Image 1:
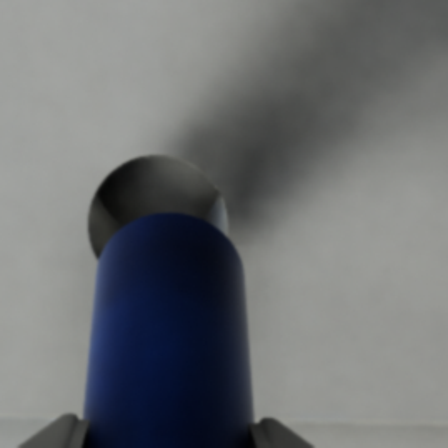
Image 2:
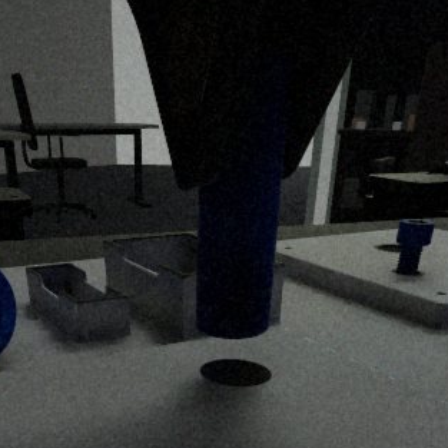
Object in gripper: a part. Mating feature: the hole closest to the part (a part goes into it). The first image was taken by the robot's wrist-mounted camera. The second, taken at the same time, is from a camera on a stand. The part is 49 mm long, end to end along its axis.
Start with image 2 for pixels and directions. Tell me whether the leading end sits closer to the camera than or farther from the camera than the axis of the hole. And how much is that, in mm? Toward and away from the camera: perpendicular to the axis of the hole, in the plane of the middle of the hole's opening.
closer, 0.8 mm
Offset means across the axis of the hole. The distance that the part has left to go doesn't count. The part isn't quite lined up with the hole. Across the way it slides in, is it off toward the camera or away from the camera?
toward
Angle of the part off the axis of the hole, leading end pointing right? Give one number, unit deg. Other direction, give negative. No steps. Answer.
0
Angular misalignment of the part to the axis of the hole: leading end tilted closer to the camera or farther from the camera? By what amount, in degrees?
0°
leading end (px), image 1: (170, 276)
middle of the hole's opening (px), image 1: (155, 225)
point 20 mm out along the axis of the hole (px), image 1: (151, 327)
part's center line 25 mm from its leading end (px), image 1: (168, 422)
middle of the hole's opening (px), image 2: (236, 371)
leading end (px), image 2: (231, 328)
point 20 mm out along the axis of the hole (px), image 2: (242, 281)
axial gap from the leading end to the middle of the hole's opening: 10.2 mm
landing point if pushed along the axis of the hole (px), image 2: (229, 372)
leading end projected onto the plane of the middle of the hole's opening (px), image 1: (171, 227)
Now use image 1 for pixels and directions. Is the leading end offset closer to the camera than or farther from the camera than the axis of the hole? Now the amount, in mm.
farther, 0.2 mm
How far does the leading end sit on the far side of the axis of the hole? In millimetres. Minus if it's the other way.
+0.2
